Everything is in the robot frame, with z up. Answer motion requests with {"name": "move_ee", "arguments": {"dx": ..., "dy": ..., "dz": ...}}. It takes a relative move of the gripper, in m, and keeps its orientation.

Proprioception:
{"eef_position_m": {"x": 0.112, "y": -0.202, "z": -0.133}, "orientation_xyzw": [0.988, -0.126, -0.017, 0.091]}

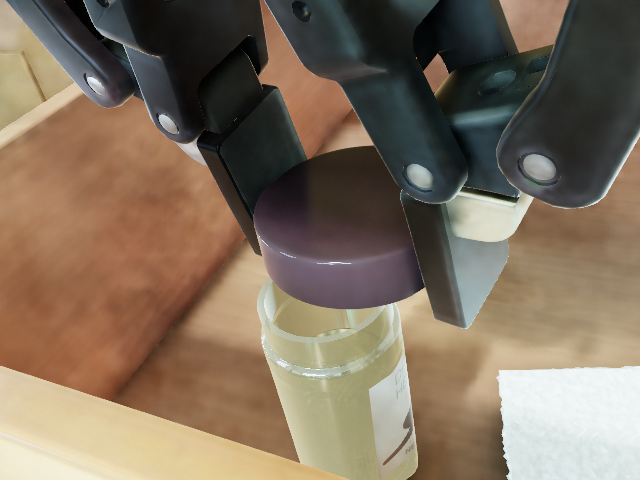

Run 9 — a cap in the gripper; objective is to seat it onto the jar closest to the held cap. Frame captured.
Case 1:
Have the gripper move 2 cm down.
{"name": "move_ee", "arguments": {"dx": 0.000, "dy": 0.000, "dz": -0.020}}
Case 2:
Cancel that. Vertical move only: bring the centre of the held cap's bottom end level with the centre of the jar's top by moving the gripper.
{"name": "move_ee", "arguments": {"dx": 0.000, "dy": 0.000, "dz": -0.035}}
